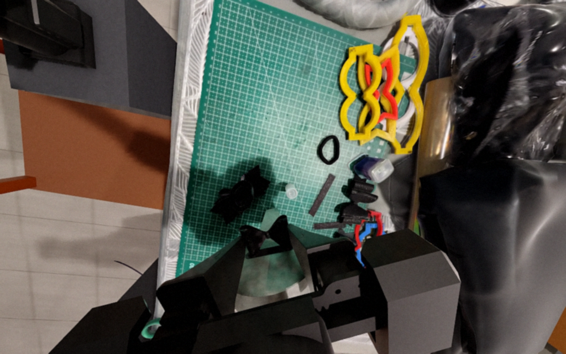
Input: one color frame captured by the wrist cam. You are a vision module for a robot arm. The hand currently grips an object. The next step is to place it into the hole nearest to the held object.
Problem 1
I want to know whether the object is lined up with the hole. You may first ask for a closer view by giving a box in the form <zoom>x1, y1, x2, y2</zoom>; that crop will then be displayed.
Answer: <zoom>230, 190, 330, 290</zoom>
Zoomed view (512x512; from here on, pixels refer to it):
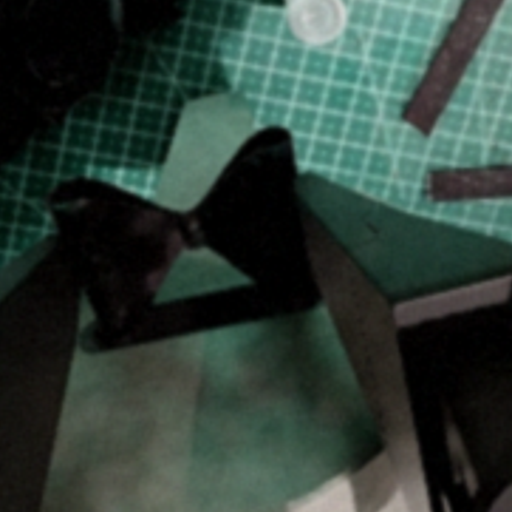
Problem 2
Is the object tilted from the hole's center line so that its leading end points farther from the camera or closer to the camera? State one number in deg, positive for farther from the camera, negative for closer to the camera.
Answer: 4
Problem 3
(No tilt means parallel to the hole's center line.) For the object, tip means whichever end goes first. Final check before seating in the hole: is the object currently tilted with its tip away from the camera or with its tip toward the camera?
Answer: It is tilted with its tip 4° away from the camera.
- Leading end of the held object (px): (208, 305)
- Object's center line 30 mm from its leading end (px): (174, 180)
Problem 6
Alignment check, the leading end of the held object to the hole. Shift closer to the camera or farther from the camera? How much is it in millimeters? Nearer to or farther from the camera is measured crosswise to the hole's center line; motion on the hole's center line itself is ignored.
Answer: Farther, 0.1 mm
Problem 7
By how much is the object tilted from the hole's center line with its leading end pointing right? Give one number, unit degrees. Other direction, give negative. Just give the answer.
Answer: 1
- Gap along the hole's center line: 1.5 mm
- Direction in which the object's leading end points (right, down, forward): [0.20, 0.93, 0.30]
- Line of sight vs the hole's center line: 54 degrees
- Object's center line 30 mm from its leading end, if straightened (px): (175, 174)
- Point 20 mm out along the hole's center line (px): (188, 225)
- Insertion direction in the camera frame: [0.19, 0.95, 0.23]
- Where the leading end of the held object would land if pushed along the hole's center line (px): (209, 311)
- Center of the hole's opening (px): (209, 311)
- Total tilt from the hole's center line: 4 degrees
